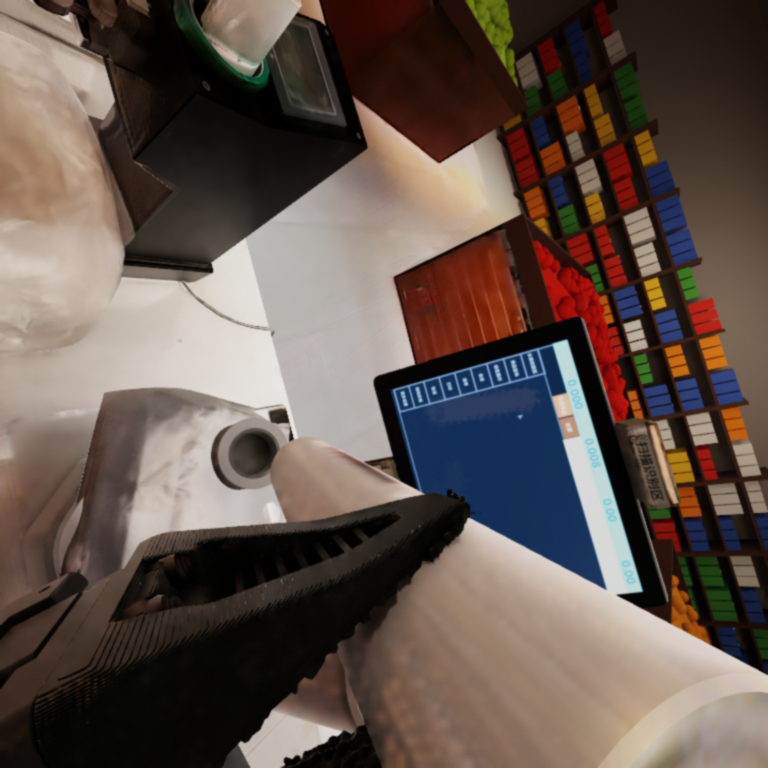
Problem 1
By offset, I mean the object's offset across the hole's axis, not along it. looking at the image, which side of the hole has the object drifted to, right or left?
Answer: left
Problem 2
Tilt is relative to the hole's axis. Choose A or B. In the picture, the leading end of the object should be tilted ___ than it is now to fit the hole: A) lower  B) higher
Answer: A
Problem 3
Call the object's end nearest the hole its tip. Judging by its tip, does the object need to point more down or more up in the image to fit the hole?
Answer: down
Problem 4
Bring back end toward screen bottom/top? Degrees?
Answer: Toward screen top, 10°
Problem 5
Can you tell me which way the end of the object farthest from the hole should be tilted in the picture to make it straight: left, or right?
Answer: Right
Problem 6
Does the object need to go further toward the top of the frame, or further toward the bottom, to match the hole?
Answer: Further toward the top
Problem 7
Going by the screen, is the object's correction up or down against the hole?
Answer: The correction is up on the screen.
